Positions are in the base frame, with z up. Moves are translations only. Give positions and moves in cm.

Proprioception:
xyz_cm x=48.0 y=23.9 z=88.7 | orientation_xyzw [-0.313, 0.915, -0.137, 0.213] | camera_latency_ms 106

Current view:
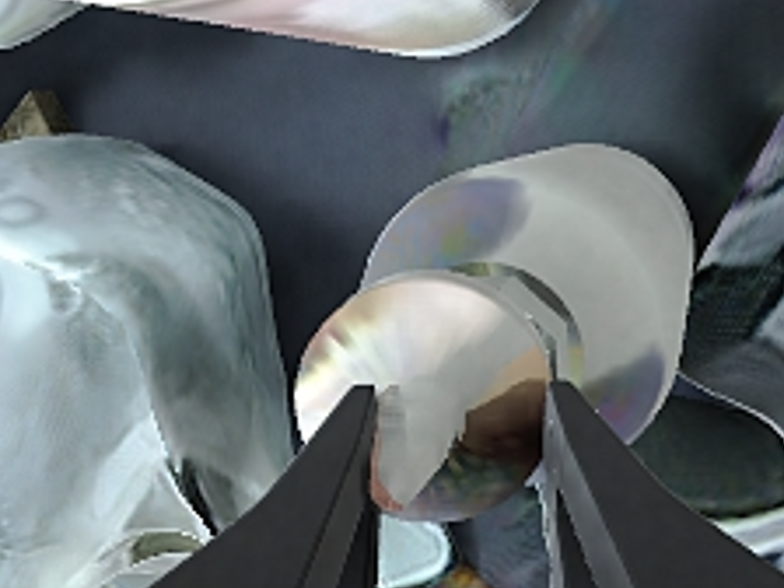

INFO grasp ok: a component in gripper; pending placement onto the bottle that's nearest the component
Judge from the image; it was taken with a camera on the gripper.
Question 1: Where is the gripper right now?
x=48.0 y=23.9 z=88.7
